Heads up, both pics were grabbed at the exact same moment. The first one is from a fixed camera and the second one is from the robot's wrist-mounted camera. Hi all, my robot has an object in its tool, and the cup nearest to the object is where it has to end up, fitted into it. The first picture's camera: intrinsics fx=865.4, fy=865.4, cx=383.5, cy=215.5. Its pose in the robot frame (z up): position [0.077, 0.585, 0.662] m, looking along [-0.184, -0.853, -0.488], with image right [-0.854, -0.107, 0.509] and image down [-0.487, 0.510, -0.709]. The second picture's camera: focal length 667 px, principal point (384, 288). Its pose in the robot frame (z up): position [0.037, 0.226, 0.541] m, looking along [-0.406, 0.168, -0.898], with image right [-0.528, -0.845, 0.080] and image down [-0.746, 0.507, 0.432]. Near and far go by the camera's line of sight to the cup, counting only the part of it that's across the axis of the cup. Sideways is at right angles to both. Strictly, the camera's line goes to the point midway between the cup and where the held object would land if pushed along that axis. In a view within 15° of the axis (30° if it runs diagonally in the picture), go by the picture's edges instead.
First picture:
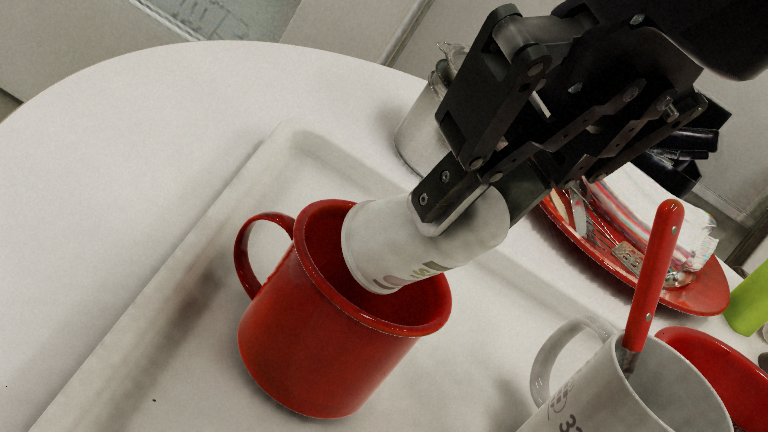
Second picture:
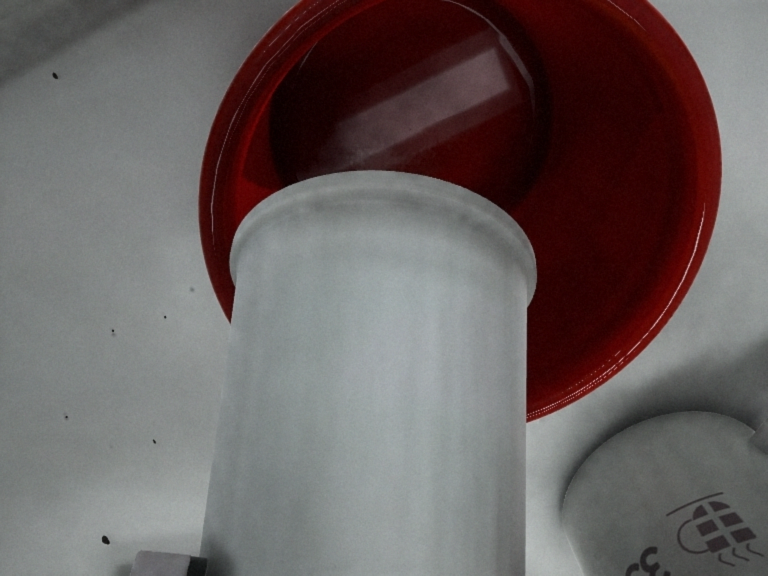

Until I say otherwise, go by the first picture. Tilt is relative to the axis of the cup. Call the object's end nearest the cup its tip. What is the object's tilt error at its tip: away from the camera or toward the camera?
The tip is off by 18° away from the camera.
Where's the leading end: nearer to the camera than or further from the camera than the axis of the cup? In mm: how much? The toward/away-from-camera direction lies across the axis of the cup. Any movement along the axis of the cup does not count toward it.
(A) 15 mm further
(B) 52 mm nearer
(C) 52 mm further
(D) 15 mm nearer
D
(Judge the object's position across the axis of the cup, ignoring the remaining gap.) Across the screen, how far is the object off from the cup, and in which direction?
5 mm to the left
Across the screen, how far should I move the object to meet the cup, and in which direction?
5 mm to the right
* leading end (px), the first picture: (375, 247)
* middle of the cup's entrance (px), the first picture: (378, 262)
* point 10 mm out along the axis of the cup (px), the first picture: (388, 248)
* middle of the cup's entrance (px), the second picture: (467, 234)
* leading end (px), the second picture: (383, 273)
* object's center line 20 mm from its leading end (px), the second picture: (374, 394)
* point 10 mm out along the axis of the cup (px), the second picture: (479, 257)
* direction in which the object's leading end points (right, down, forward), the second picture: [0.06, -0.83, 0.55]
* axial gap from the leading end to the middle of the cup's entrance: 15 mm
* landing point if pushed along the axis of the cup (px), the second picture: (376, 236)
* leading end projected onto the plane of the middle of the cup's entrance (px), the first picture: (359, 269)
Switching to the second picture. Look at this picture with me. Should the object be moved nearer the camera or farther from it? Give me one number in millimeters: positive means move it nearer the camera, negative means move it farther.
-6 mm
